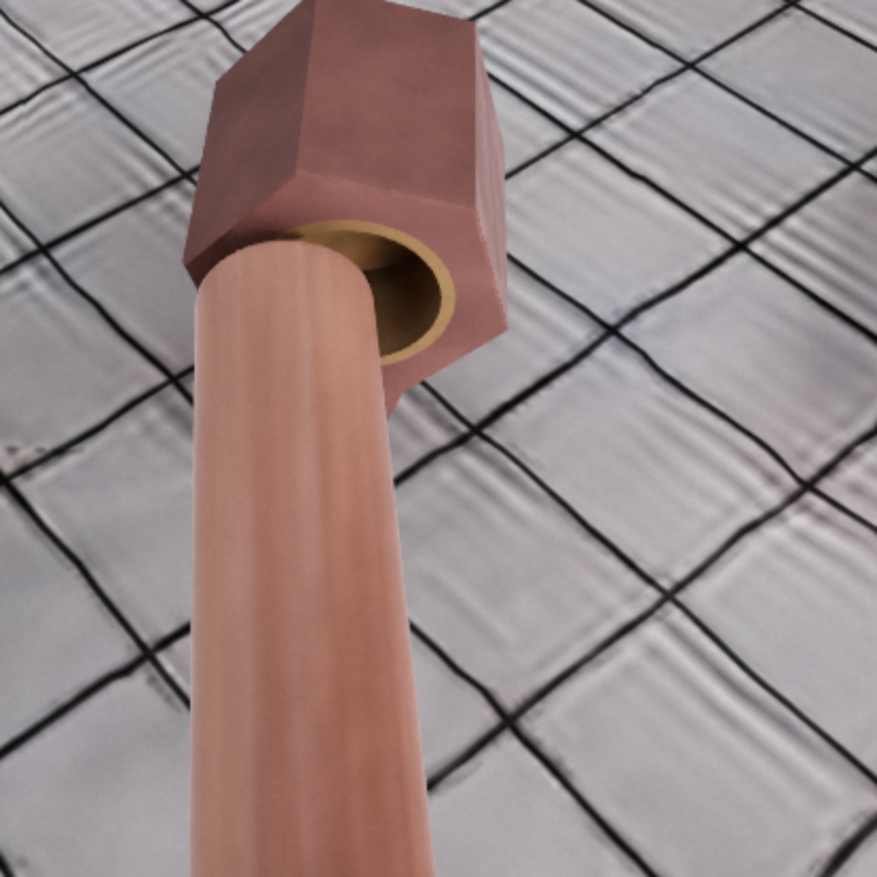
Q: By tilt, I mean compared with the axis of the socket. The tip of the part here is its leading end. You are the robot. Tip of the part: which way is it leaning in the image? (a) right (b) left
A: b

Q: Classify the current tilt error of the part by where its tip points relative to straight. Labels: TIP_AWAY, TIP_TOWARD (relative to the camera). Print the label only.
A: TIP_AWAY

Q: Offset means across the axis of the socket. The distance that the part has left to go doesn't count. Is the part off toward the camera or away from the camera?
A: toward the camera

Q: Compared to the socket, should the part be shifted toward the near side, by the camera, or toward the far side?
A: Toward the far side, 4.8 mm.

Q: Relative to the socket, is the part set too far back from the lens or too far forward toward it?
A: Too far forward toward the lens, 4.8 mm.

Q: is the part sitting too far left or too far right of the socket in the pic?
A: too far left

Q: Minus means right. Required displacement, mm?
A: -9.5 mm

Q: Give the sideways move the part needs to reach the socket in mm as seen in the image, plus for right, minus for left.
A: +9.5 mm
